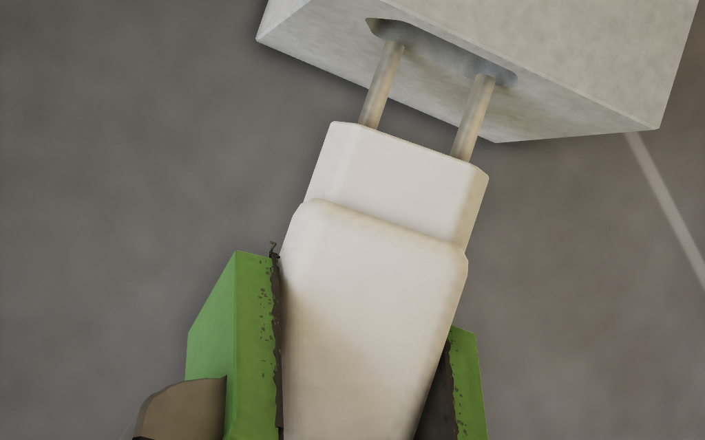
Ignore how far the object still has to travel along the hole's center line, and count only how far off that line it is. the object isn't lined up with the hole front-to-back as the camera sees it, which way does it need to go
forward, toward the camera
